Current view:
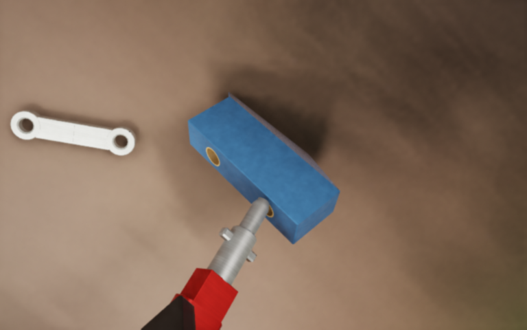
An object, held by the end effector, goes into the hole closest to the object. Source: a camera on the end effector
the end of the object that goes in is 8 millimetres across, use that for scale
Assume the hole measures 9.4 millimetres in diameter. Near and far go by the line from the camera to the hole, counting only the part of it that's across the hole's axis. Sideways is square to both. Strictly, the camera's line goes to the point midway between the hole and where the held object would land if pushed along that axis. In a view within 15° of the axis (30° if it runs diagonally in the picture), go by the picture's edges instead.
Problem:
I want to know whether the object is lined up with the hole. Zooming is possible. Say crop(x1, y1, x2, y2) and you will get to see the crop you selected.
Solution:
crop(190, 170, 290, 270)
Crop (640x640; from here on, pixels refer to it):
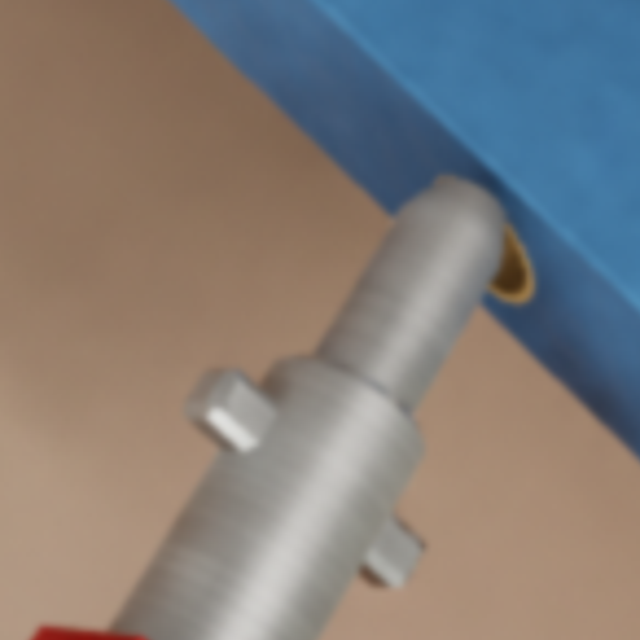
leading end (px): [473, 199]
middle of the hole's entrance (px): [481, 239]
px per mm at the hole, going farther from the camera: 5.6
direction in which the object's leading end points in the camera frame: [0.46, -0.74, 0.49]
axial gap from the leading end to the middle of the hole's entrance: 1.1 mm
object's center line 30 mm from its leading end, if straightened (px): [136, 446]
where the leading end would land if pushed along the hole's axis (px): [484, 191]
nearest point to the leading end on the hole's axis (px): [470, 248]

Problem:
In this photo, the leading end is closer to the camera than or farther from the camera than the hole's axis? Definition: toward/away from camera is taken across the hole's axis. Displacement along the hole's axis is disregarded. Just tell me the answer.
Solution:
closer

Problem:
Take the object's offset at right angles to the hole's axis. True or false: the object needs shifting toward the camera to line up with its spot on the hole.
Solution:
False

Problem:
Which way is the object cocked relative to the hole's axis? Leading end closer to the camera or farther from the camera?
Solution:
farther

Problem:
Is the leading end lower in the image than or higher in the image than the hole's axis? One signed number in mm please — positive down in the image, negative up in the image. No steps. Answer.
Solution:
-2.7

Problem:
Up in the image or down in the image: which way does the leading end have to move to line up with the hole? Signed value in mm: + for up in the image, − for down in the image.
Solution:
-2.7

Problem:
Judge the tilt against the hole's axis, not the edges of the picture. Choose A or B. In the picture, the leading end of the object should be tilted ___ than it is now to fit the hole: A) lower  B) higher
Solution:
A

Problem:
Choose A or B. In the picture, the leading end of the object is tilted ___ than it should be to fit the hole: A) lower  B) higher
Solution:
B
